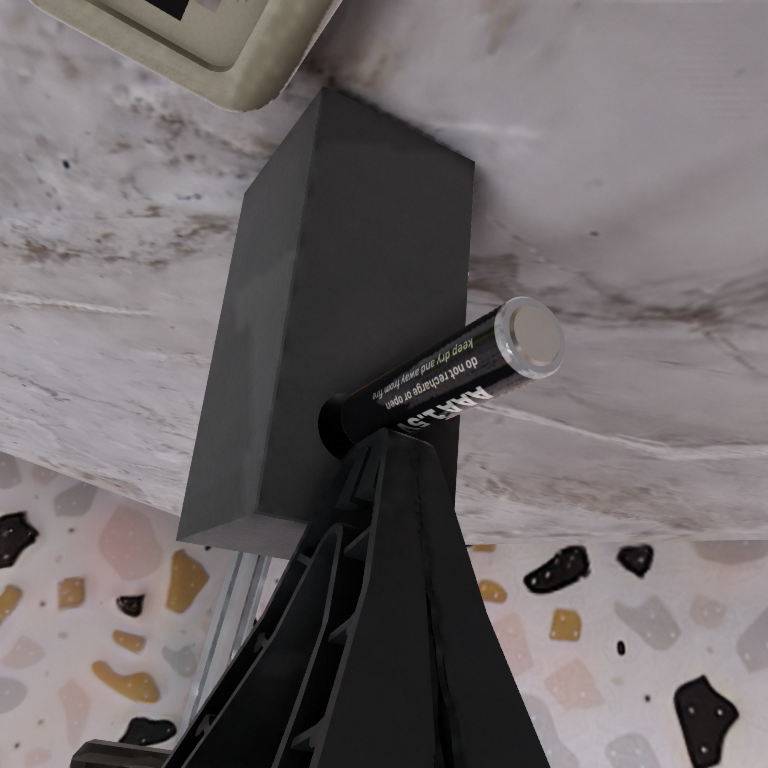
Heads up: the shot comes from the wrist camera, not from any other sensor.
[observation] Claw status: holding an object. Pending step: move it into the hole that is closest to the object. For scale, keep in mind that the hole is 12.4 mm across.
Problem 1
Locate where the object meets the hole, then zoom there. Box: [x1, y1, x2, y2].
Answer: [330, 280, 560, 510]
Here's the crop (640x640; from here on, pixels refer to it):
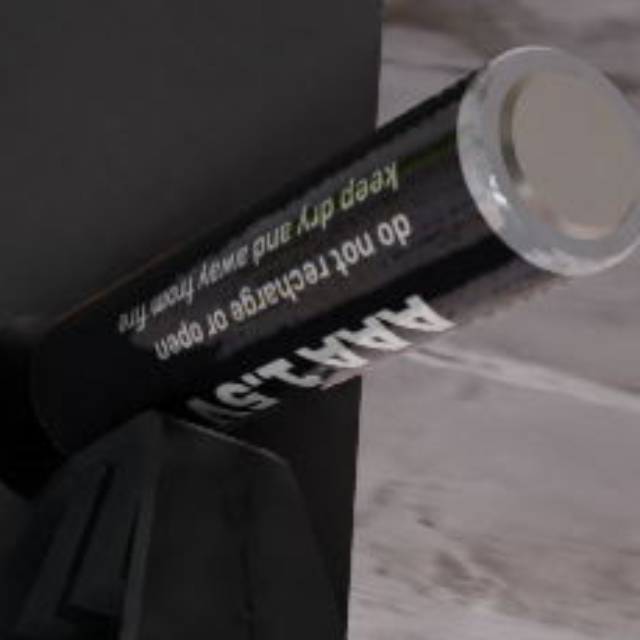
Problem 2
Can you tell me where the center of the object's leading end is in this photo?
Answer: (92, 396)
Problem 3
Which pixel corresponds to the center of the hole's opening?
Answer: (57, 410)
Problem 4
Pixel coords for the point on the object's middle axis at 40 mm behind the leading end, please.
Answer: (507, 184)
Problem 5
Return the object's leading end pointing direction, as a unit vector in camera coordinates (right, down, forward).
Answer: [-0.50, 0.29, 0.82]
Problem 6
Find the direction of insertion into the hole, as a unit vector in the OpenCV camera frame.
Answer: [-0.51, 0.27, 0.82]
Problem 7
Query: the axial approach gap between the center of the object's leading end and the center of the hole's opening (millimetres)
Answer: 1.8 mm
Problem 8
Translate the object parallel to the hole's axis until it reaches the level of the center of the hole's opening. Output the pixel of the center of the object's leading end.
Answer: (78, 403)
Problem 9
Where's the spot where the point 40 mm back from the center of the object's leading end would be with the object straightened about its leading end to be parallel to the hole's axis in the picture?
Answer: (517, 197)
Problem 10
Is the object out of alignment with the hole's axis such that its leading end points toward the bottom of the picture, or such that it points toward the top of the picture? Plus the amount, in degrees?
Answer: down, 1°
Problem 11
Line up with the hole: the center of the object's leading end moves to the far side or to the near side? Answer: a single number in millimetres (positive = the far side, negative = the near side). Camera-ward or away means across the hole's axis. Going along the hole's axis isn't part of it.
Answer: -1.6
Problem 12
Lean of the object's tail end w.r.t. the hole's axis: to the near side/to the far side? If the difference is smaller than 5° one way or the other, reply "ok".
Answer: ok
